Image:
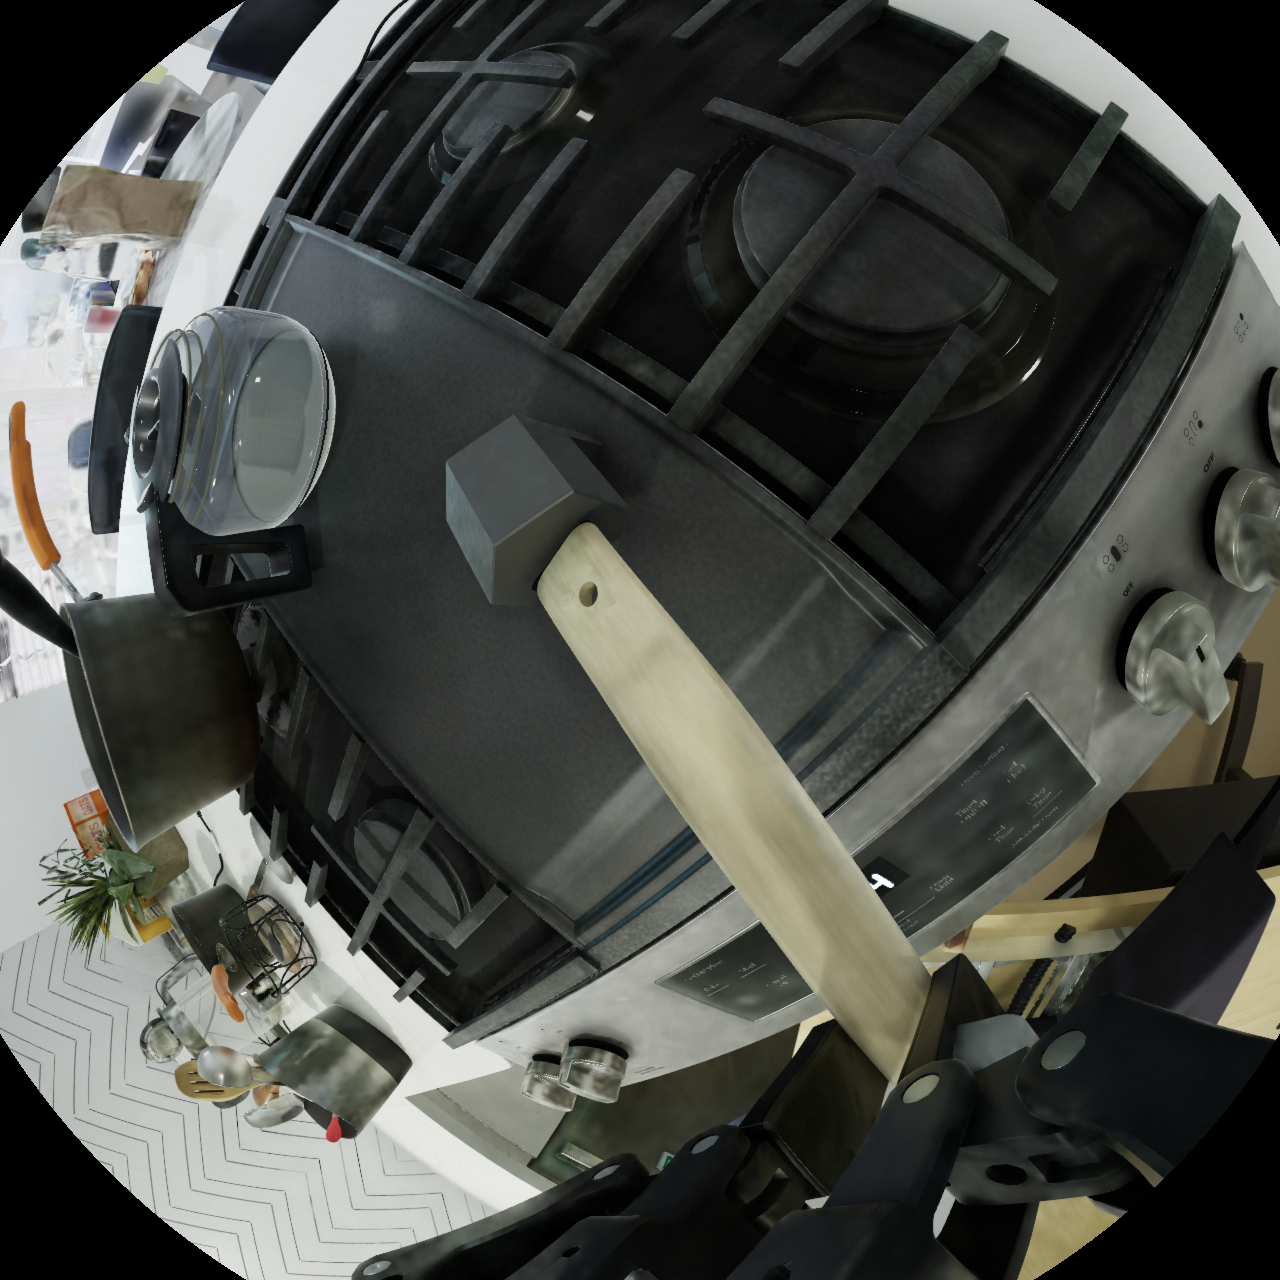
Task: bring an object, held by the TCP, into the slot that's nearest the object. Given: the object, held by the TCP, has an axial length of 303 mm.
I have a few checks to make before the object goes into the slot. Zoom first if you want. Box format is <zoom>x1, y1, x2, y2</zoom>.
<zoom>410, 350, 850, 790</zoom>
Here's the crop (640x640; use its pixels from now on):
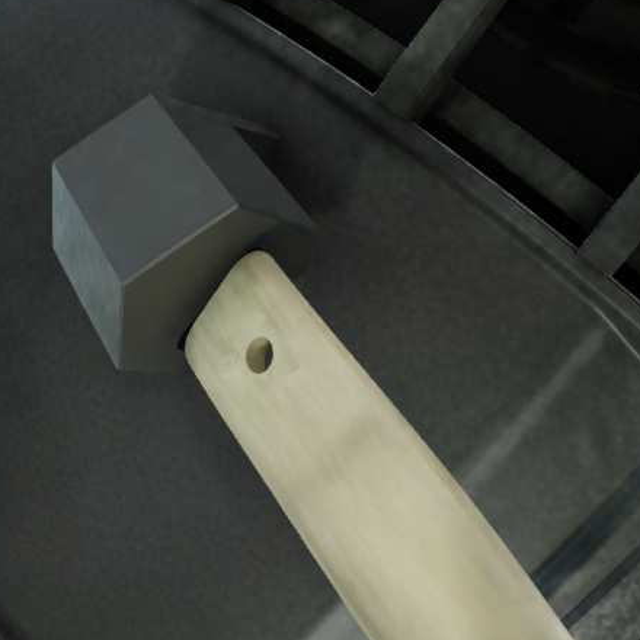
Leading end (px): [220, 300]
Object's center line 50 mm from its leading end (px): [367, 505]
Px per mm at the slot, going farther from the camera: 2.9
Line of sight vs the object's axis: 49°
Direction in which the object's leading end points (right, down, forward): [-0.52, -0.71, 0.48]
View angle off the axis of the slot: 56°
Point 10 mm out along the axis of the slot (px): [244, 337]
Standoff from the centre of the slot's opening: 3.1 mm
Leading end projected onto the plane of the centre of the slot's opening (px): [212, 289]
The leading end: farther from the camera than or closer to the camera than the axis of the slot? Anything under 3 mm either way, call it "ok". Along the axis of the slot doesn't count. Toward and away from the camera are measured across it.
Closer
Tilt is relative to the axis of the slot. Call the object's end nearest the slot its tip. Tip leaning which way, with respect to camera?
Away from the camera.
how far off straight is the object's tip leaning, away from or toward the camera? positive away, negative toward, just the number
+7°
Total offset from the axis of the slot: 4.4 mm
